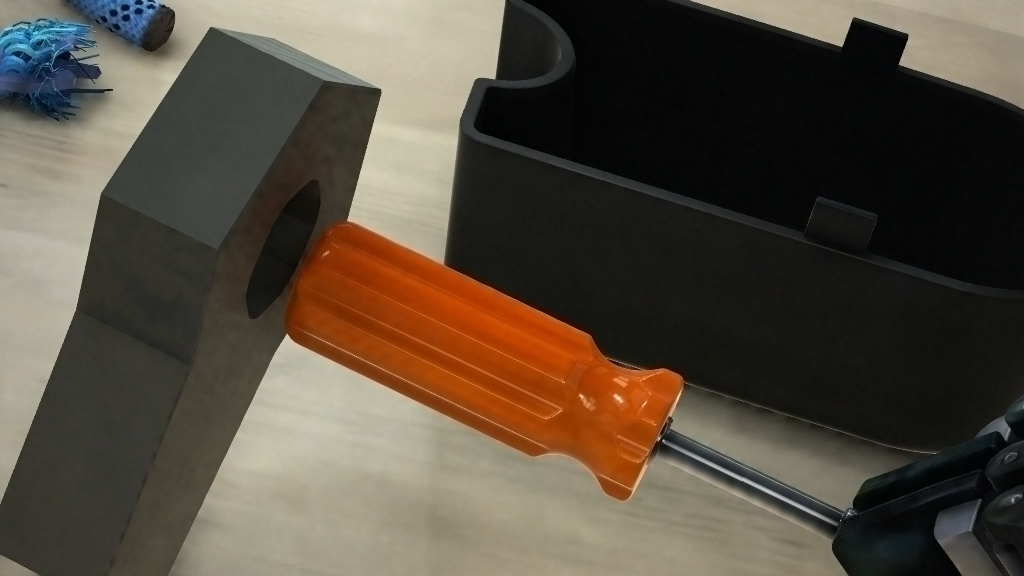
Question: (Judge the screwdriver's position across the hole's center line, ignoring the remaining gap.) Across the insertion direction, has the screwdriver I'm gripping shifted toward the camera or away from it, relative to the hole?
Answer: It has shifted away from the camera.

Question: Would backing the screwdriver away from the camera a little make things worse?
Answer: Yes

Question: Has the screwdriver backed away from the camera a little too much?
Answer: Yes

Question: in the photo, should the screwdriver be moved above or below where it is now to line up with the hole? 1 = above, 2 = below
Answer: 1

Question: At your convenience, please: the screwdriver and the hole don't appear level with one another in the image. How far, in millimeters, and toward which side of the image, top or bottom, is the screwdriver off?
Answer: Toward the bottom, 2.6 mm

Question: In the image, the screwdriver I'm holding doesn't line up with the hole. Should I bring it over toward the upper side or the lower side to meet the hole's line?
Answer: upper

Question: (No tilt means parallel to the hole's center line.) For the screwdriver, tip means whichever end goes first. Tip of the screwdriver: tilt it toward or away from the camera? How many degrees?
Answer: Away, 6°
